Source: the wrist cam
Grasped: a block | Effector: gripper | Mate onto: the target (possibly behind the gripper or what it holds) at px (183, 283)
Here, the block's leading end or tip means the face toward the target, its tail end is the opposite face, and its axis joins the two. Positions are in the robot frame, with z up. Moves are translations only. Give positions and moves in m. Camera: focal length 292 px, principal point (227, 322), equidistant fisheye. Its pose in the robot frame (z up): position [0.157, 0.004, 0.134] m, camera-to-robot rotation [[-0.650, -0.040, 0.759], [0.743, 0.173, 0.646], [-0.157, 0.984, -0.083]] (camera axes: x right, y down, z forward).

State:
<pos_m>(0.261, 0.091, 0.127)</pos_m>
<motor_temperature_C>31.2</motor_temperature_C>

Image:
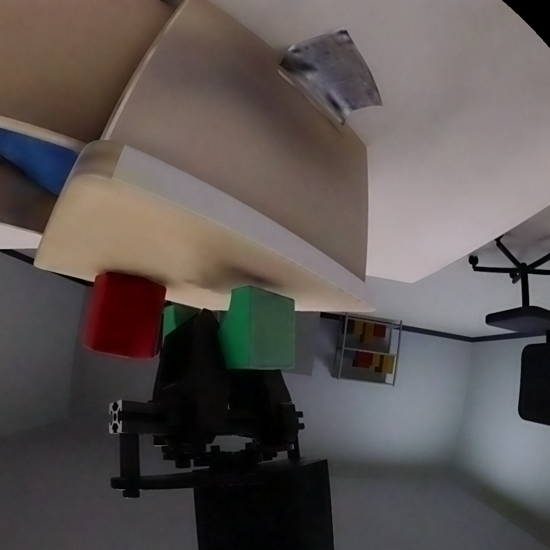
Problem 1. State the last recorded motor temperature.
31.2 C

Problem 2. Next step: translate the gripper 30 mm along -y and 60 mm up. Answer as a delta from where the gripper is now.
(0.000, -0.030, 0.060)
